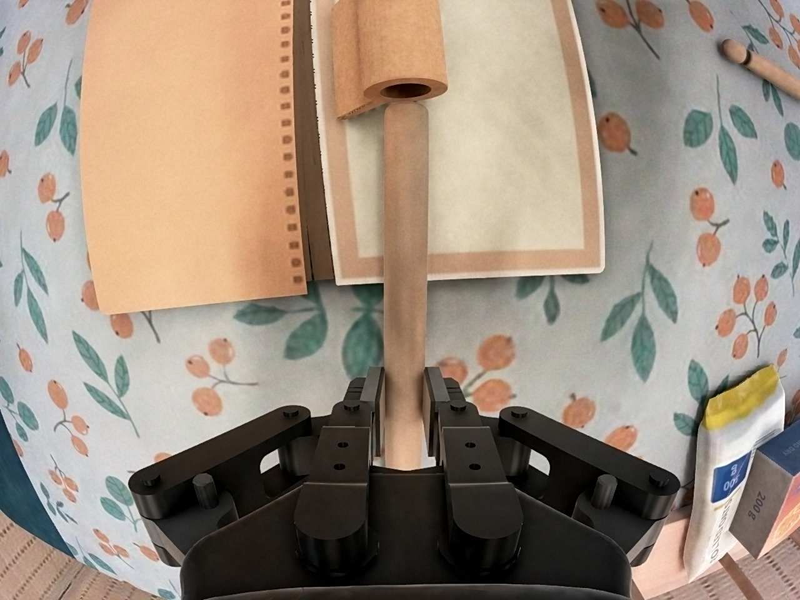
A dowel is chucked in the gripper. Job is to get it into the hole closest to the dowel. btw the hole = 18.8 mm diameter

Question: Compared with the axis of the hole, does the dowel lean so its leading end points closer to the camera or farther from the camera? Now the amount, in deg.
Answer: Farther, 1°
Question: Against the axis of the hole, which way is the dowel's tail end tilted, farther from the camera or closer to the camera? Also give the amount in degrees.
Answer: Closer, 1°
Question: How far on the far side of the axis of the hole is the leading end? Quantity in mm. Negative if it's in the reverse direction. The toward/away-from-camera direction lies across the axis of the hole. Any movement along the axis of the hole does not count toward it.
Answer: +4.3
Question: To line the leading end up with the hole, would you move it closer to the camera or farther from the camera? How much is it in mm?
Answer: Closer, 4.3 mm
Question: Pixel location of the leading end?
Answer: (406, 102)
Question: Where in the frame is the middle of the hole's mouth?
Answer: (405, 91)
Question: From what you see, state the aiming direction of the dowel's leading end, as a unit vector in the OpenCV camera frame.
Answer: [0.01, -0.97, -0.23]
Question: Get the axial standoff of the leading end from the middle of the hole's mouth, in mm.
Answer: 3.5 mm
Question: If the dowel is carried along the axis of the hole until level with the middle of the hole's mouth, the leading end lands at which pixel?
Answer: (406, 94)
